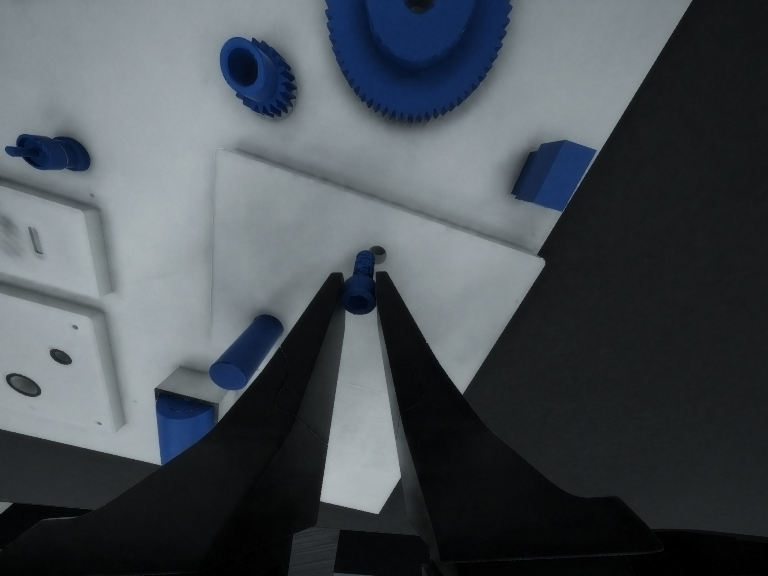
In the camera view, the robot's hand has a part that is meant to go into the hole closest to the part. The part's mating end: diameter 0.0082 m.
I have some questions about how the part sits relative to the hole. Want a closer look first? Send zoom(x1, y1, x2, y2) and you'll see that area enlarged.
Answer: zoom(310, 210, 410, 310)
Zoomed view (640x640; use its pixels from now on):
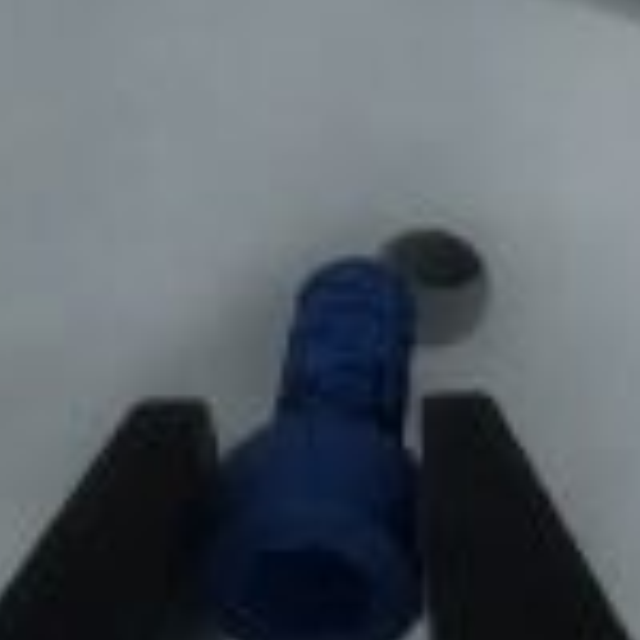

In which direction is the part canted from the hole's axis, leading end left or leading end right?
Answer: Left

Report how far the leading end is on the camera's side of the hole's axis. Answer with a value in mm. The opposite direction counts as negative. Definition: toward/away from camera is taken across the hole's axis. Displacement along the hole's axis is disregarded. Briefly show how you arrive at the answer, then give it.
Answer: Leading end at (357, 304), hole at (428, 289)
Gap along the axis ≈ 7.9 mm
Pushed straight in, it lands at (369, 270)
Its miss has a component of 2.1 px closer to the camera
Scale that way ≈ 13.16 px/mm
Offset = 2.1 / 13.16 = 0.2 mm
Final answer: 0.2

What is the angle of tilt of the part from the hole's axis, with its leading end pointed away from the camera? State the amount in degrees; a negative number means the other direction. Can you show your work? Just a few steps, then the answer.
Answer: If it were straight, the part would be seen about 19° from end-on
It's seen about 33° from end-on
Its tail end leans 33 - 19 = 14° farther from the camera, so its leading end points closer to the camera
Final answer: -14
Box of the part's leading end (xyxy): [298, 252, 417, 353]
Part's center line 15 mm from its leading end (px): (336, 438)
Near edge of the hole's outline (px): (445, 232)
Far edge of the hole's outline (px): (411, 345)
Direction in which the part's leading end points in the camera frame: [0.03, -0.64, 0.77]
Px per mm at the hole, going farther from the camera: 13.1
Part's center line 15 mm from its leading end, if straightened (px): (330, 382)
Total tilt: 15 degrees
